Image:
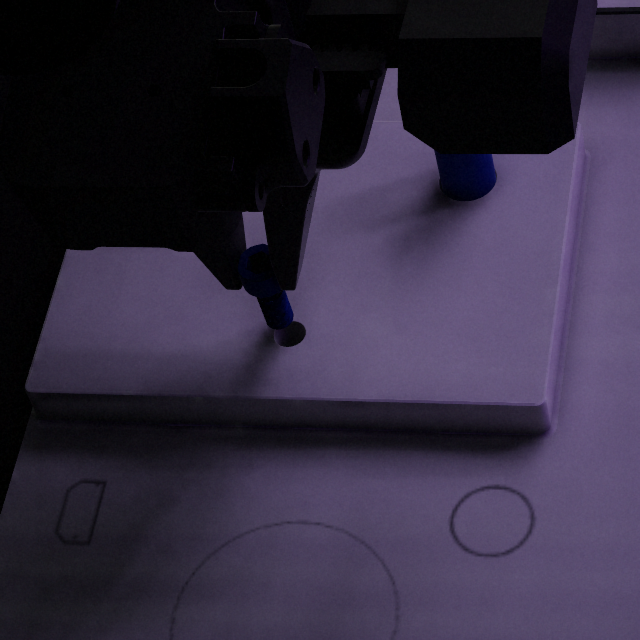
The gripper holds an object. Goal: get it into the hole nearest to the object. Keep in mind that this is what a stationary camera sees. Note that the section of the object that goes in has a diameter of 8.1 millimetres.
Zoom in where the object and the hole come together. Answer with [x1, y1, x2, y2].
[210, 230, 340, 360]
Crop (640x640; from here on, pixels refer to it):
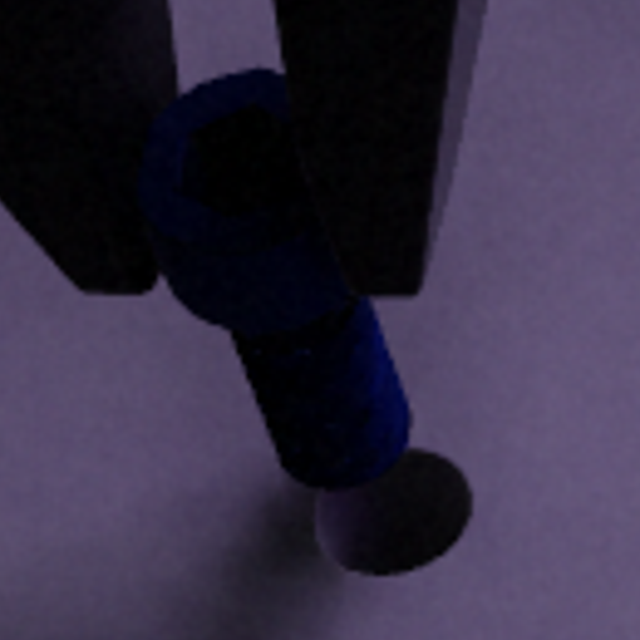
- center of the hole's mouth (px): (392, 511)
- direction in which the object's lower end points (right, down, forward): [0.19, 0.53, 0.82]
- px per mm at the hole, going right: 17.4
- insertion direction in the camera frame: [0.18, 0.62, 0.76]
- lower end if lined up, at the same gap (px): (378, 466)
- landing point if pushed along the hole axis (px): (359, 480)
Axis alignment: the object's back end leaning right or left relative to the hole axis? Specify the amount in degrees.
left, 1.7°
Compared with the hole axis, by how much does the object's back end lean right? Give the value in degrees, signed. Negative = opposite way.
-1.7
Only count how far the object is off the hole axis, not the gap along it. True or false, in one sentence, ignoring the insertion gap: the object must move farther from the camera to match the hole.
False, it must not move farther from the camera.
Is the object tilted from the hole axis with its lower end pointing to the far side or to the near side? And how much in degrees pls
far side, 5.7°
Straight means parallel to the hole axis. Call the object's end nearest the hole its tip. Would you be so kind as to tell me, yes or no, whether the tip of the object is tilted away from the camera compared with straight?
Yes
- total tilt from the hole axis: 5.9°
